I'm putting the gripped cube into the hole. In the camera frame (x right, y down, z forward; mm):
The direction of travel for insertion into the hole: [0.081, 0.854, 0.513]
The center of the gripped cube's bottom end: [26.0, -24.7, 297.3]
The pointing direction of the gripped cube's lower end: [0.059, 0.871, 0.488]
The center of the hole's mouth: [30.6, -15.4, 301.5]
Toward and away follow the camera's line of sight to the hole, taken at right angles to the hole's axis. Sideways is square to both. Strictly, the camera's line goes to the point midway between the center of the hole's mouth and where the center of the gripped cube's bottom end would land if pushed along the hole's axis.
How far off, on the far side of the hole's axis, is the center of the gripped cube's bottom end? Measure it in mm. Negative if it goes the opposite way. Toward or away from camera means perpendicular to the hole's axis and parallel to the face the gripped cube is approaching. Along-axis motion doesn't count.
+1
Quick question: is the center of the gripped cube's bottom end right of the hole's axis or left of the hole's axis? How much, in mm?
4 mm left
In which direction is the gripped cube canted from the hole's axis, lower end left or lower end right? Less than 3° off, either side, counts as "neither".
neither
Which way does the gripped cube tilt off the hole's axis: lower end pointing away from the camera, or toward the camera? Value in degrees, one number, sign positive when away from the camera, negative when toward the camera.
-2
